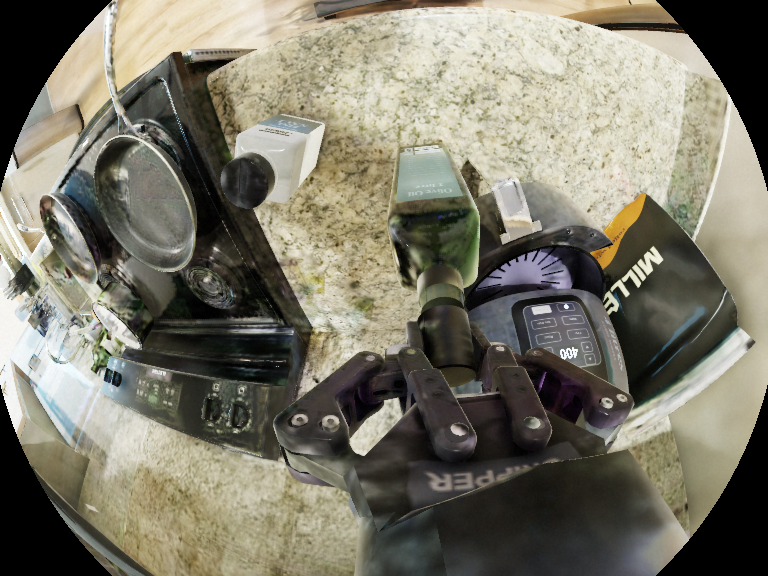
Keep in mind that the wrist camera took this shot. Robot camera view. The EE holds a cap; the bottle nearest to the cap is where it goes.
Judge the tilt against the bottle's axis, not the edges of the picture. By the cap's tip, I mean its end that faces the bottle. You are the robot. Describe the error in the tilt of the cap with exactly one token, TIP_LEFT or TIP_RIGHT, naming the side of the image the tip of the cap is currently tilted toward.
TIP_LEFT
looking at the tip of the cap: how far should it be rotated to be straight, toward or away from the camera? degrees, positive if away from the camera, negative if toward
+5°
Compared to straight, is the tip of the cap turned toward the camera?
Yes
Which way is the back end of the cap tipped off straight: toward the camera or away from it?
The back end is tipped away from the camera.
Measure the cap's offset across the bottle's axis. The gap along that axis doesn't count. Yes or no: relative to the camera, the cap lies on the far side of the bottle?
No
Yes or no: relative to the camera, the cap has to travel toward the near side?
No
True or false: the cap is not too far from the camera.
True
